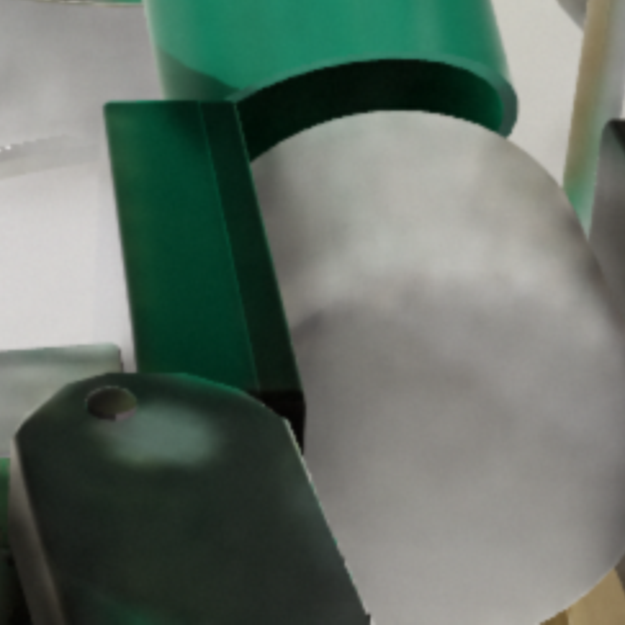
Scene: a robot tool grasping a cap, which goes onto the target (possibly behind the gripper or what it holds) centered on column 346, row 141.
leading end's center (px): (384, 293)
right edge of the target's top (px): (520, 105)
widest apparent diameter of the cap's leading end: 414 px
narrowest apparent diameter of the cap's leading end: 355 px
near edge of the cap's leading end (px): (338, 116)
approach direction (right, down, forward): [-0.12, -0.83, 0.55]
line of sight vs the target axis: 63°
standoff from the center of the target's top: 0.009 m
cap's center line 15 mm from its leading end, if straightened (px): (439, 544)
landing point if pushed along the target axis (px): (353, 152)
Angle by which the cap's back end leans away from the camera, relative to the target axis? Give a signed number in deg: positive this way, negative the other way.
-35
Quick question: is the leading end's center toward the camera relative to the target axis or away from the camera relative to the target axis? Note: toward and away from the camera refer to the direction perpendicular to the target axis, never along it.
away
